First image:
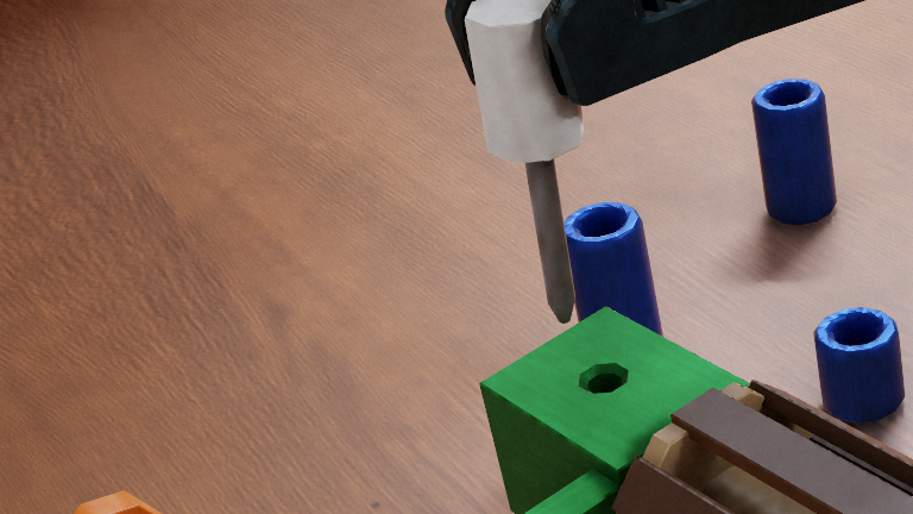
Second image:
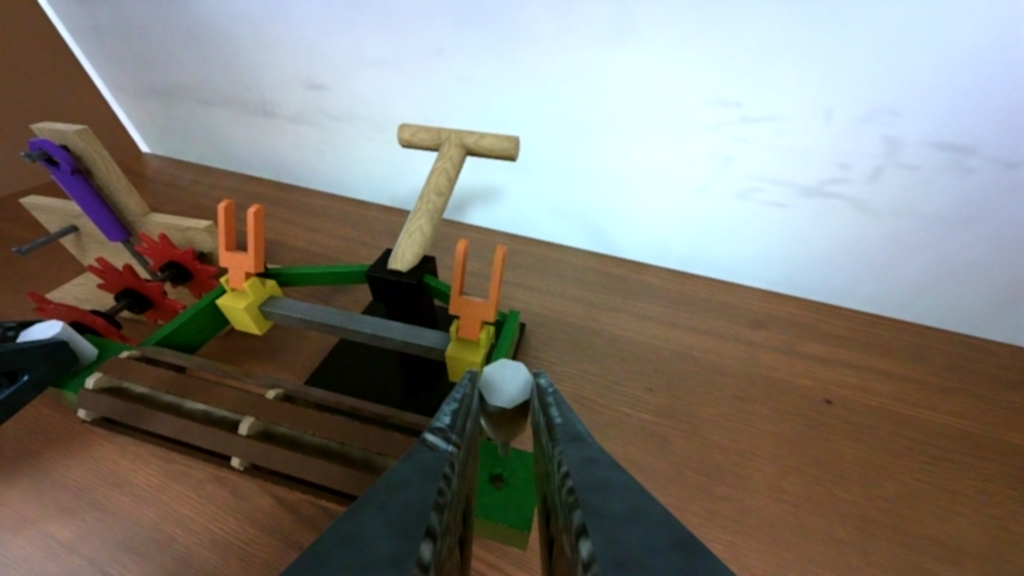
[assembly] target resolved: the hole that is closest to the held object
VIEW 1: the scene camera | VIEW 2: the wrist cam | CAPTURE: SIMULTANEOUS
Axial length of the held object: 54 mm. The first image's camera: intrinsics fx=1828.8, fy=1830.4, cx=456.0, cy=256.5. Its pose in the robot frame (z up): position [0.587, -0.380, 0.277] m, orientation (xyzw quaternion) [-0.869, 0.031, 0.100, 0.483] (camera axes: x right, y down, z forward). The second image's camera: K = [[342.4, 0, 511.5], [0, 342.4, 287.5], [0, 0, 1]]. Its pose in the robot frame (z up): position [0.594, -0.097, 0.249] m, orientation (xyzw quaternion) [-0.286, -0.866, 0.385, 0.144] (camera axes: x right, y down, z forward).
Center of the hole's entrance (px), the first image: (603, 378)
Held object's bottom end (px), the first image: (565, 321)
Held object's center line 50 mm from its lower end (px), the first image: (518, 30)
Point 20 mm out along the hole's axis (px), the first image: (582, 276)
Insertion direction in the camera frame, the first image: [0.20, 0.83, 0.51]
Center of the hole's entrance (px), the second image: (498, 479)
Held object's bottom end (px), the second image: (504, 455)
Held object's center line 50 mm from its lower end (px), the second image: (505, 389)
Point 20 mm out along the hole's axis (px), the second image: (498, 458)
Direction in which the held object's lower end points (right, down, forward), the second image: [-0.02, 0.71, 0.70]
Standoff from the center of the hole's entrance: 13 mm
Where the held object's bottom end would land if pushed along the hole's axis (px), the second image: (503, 469)
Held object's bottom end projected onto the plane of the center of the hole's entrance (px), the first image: (579, 388)
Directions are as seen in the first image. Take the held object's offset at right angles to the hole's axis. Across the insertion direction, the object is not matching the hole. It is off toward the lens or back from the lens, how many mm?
Toward the lens, 1 mm.
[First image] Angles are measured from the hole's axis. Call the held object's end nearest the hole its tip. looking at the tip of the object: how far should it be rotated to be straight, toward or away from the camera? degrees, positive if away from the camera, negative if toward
+2.2°
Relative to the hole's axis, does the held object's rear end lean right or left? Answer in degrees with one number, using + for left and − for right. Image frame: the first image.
-2.5
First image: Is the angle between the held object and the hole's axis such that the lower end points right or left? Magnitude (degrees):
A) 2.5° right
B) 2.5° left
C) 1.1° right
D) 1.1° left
B
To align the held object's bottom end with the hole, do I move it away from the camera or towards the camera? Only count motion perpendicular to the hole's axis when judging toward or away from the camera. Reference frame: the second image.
Towards
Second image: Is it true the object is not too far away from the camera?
No
